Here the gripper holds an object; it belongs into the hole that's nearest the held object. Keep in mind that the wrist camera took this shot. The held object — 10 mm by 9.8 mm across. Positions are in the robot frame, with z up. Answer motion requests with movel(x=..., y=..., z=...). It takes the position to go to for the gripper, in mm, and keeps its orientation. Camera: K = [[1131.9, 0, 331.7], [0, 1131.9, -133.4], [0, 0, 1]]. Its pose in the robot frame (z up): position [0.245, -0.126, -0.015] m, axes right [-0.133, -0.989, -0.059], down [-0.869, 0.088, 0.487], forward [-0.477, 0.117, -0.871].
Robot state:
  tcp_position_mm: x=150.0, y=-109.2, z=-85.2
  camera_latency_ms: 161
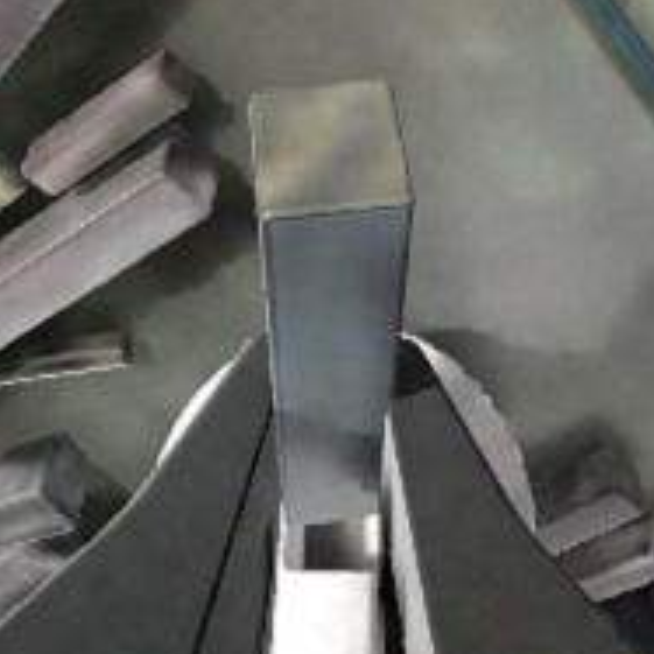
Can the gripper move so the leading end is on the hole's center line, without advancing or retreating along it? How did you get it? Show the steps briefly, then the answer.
Now at x=150.0, y=-109.2, z=-85.2
Move by x=0.1, y=0.9, z=-0.4
x: 150.0 + 0.1 = 150.1
y: -109.2 + 0.9 = -108.3
z: -85.2 - 0.4 = -85.6
=> movel(x=150.1, y=-108.3, z=-85.6)
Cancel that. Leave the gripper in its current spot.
movel(x=150.0, y=-109.2, z=-85.2)
